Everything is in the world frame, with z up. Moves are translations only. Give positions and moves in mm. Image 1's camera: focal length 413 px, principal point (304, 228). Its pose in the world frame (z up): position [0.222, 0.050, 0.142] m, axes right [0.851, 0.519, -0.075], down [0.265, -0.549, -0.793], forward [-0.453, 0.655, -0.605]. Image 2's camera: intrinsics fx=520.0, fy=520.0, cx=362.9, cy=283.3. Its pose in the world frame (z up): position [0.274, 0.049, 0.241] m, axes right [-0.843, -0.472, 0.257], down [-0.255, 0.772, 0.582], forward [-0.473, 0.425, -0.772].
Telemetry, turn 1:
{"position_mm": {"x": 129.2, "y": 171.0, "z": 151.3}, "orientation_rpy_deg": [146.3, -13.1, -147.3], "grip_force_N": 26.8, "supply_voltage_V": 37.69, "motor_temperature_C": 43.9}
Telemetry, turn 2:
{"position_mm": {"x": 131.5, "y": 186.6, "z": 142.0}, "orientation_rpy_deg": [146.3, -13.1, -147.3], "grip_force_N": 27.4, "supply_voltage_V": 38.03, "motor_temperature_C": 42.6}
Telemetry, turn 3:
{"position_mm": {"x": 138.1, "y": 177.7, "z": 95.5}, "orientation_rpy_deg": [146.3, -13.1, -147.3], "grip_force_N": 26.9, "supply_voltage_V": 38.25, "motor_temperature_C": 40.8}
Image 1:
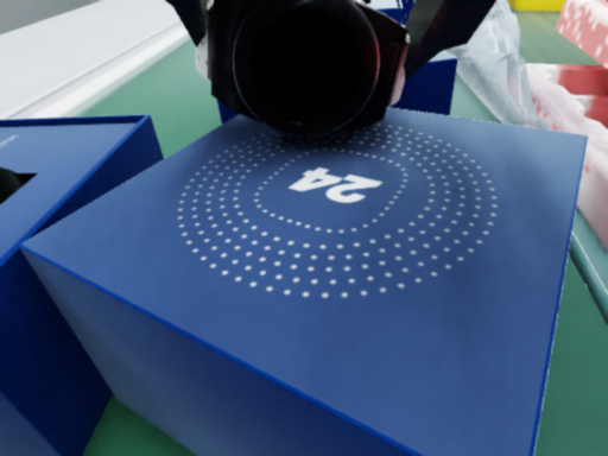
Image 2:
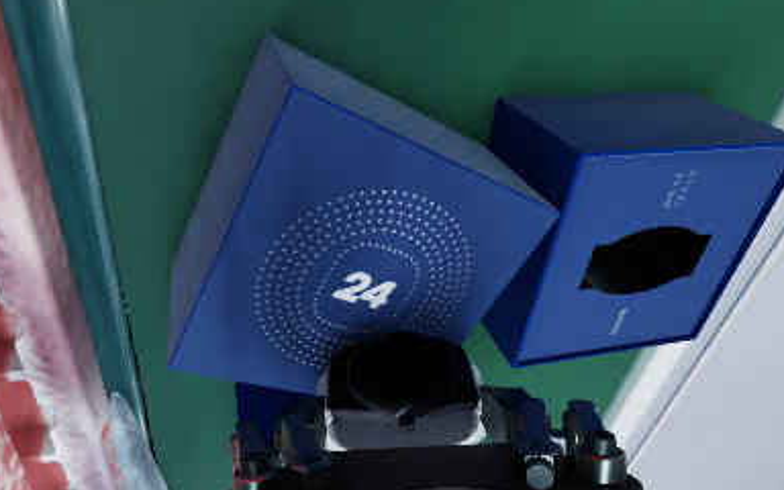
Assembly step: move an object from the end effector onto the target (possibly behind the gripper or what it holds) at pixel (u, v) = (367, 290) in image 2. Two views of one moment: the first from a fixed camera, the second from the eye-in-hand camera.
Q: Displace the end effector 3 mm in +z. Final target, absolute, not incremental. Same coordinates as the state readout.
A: {"x": 138.1, "y": 177.7, "z": 98.5}
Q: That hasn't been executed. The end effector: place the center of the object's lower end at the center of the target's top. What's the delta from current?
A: {"x": 20.3, "y": -12.9, "z": -7.1}
